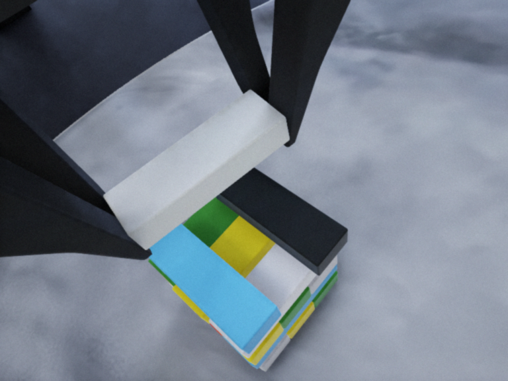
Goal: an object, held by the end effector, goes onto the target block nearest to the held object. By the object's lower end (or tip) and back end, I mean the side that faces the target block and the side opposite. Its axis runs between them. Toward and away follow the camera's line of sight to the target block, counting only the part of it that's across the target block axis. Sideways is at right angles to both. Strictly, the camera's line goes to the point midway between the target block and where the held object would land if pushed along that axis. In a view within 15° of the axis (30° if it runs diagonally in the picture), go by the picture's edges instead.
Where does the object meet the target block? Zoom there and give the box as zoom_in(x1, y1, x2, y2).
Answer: zoom_in(70, 90, 340, 360)
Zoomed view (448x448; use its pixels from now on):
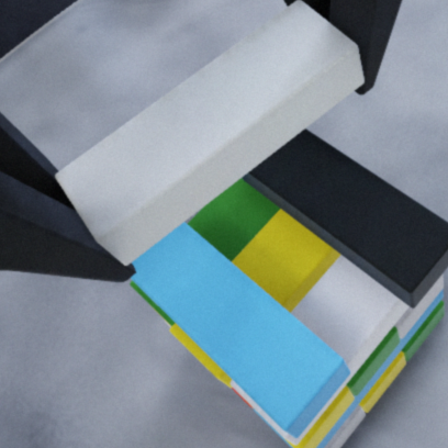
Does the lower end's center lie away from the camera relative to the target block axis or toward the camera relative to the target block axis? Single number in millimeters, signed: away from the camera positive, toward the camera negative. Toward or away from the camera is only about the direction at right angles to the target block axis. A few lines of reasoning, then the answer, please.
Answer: Lower end at x=225, y=143, target block at x=278, y=256
Gap along the axis ≈ 38.2 mm
Pushed straight on, it lands at x=277, y=234
Its miss has a component of 19.8 px away from the camera
Scale that way ≈ 3.98 px/mm
Offset = 19.8 / 3.98 = 5.0 mm
Answer: 5.0
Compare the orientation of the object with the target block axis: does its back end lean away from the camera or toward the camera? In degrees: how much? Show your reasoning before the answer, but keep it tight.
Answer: Lower end at x=225, y=143
10 mm back along its center line: x=206, y=109
If it were straight, that would be at x=206, y=109
The difference has a component of 0.0 px away from the camera
At about 4.7 px/mm, that's 0.0 / 4.7 = 0.0 mm
Its back end leans asin(0.0 / 10) = 0° that way
Answer: 0°
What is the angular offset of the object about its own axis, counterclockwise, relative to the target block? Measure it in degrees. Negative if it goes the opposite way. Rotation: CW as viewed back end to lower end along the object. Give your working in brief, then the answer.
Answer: Across its lower end, its midline runs from x=104, y=234 to x=337, y=58
Matched to the target block, that would run from x=116, y=250 to x=322, y=48
So it's rolled about 9° clockwise
Answer: -9
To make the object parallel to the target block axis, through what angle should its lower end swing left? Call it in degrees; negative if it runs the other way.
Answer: 0
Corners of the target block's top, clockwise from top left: x=279, y=207, x=333, y=248, x=278, y=309, x=226, y=263
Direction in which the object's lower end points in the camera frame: [0.20, 0.51, 0.84]
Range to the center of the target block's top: 14.1 cm
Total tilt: 0°
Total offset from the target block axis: 5.4 mm
